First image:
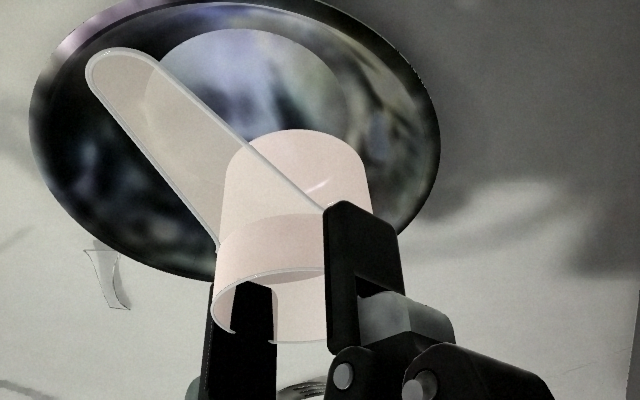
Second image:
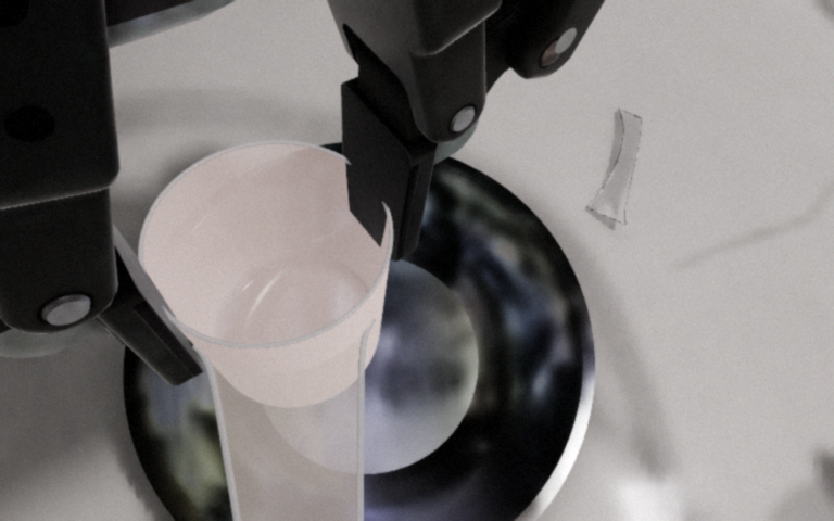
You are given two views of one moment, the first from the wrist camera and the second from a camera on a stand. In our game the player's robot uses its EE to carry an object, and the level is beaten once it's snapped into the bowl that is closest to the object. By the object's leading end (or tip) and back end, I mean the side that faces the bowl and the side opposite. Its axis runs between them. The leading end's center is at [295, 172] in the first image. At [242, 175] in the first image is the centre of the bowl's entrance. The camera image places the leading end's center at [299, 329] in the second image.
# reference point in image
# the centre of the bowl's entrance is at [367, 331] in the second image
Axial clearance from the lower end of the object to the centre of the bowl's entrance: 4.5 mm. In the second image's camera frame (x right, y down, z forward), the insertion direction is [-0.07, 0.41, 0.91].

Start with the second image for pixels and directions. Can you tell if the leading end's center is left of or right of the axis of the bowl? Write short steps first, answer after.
Leading end at [299, 329], bowl at [367, 331]
Gap along the axis ≈ 4.5 mm
Pushed straight in, it lands at [301, 334]
Its miss has a component of 65.1 px left
Scale that way ≈ 3.6 px/mm
Offset = 65.1 / 3.6 = 18.1 mm
=> Left

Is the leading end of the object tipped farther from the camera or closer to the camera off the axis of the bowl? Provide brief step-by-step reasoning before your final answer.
If it were straight, the object would be seen about 18° from end-on
It's seen about 24° from end-on
Its back end leans 24 - 18 = 6° farther from the camera, so its leading end points closer to the camera
=> Closer

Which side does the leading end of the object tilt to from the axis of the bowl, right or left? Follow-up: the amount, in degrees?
2° left
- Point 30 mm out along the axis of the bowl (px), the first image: [236, 247]
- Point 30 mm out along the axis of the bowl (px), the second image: [365, 294]
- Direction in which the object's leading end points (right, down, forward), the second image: [-0.08, 0.51, 0.86]
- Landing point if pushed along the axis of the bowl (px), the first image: [295, 162]

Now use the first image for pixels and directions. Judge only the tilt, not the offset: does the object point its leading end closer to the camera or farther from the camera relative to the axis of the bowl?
Closer

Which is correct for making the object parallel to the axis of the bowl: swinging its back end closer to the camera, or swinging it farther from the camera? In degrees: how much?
7° closer
